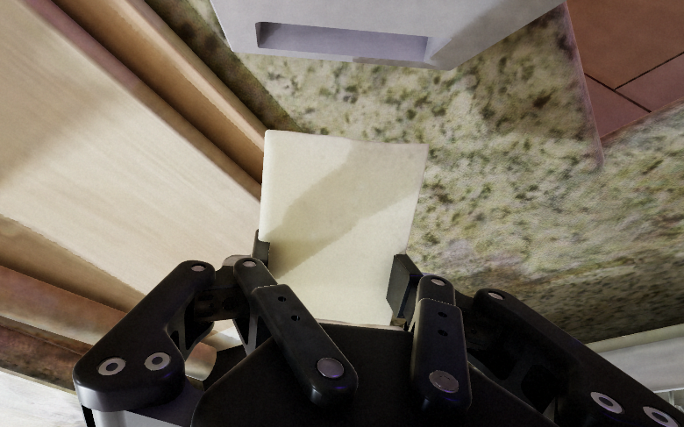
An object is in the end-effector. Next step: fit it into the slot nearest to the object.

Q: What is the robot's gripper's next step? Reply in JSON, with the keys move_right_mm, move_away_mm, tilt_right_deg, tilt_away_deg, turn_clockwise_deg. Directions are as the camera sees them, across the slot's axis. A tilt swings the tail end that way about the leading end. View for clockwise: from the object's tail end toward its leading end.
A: {"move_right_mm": -4.3, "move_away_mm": -9.8, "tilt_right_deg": 0, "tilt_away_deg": -1, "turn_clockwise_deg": -1}
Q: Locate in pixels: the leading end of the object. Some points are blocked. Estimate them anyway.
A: (342, 138)
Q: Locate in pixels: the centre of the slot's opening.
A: (346, 43)
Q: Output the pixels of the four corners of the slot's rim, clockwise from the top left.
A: (252, 20), (455, 37), (424, 62), (258, 47)
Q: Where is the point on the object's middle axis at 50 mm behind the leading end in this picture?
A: (327, 244)
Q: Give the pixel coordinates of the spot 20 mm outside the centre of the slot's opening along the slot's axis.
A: (338, 98)
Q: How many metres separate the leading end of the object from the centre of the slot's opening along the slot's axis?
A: 0.0344 m
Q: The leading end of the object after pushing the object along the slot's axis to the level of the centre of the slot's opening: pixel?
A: (355, 52)
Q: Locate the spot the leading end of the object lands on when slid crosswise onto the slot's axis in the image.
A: (333, 134)
